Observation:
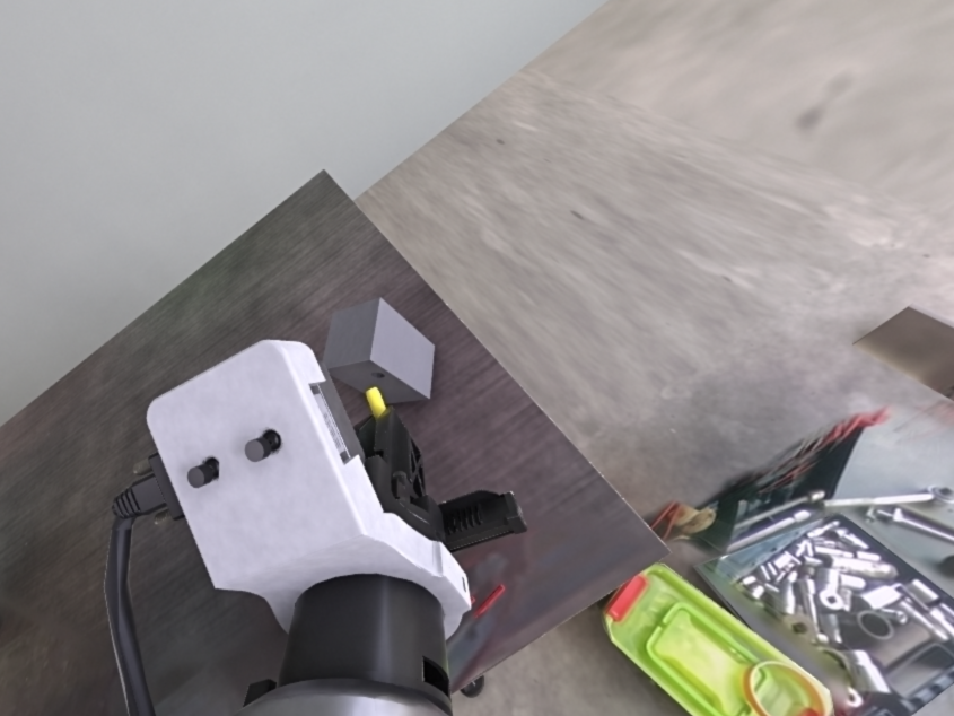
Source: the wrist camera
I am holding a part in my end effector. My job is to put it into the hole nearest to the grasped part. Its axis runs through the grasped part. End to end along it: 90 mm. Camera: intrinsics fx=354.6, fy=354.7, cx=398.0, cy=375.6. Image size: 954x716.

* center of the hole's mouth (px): (377, 375)
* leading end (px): (371, 389)
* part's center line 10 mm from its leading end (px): (377, 404)
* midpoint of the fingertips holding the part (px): (382, 412)
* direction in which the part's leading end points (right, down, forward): [-0.37, -0.91, 0.18]
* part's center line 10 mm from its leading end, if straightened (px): (368, 405)
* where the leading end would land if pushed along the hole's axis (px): (374, 367)
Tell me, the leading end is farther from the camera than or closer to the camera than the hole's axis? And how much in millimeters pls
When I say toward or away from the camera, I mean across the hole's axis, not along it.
closer, 11 mm
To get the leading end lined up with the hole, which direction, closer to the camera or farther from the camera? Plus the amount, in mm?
farther, 11 mm
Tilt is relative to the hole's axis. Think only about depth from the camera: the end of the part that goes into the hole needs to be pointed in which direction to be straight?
Away from the camera
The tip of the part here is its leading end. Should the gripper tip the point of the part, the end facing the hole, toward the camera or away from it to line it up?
Away from it
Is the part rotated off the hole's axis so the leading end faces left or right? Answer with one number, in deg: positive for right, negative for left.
-30
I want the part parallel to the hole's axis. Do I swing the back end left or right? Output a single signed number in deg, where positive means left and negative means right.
30
